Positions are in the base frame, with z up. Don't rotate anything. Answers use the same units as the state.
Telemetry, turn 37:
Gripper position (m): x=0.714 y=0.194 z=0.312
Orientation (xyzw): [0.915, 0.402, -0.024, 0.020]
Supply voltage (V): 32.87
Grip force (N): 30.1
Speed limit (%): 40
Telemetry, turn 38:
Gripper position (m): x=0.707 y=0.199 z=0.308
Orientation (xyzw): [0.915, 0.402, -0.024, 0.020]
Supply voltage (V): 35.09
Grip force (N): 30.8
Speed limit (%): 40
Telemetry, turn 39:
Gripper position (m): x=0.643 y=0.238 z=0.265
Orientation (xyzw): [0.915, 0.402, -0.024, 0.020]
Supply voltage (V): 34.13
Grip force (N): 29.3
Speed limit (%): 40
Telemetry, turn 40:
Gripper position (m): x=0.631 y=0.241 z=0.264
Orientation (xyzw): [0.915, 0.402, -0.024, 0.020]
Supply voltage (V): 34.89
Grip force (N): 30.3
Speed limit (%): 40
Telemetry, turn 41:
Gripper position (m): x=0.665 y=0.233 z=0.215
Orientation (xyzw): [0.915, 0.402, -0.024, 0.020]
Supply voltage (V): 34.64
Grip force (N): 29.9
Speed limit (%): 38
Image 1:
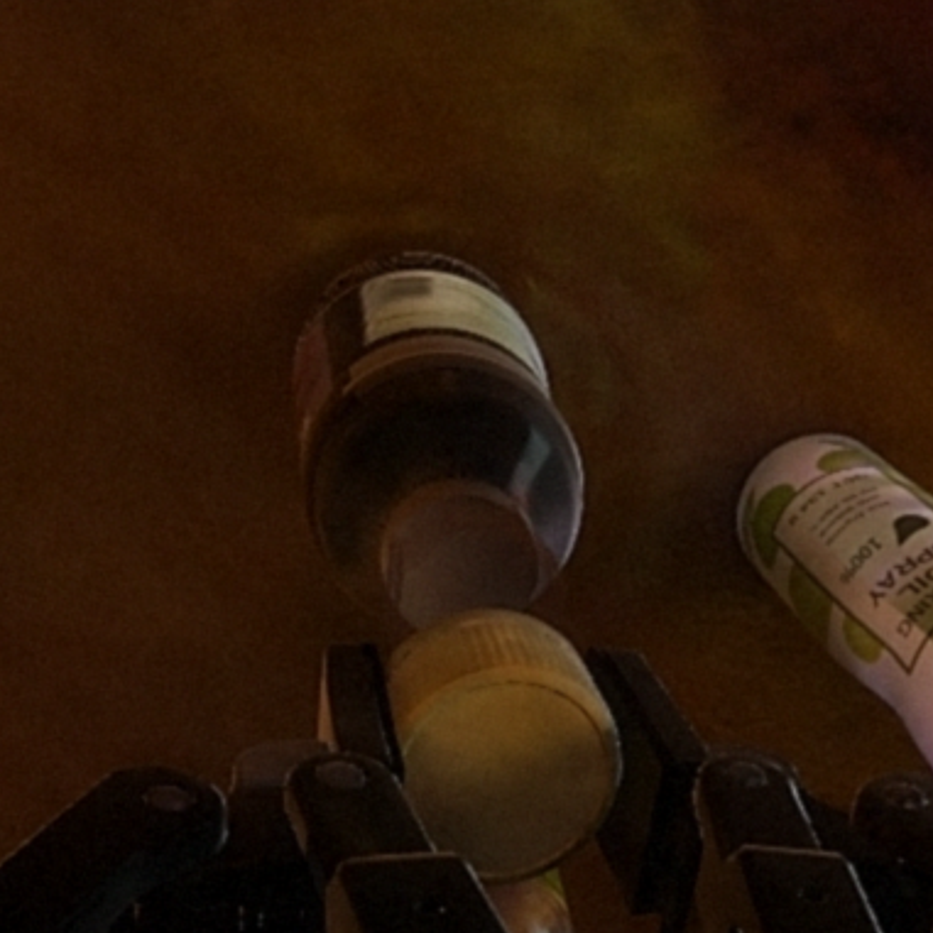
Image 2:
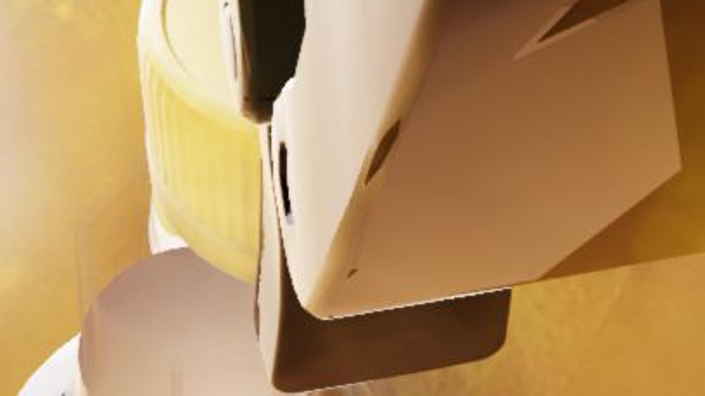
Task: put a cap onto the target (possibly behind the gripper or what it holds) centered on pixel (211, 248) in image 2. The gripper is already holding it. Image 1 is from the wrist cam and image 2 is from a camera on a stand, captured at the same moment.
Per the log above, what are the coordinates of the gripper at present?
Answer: x=0.665 y=0.233 z=0.215

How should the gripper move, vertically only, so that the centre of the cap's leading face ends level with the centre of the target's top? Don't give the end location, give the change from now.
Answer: x=0.000 y=0.000 z=-0.012

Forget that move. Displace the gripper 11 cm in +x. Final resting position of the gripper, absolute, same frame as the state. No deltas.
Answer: x=0.775 y=0.233 z=0.215
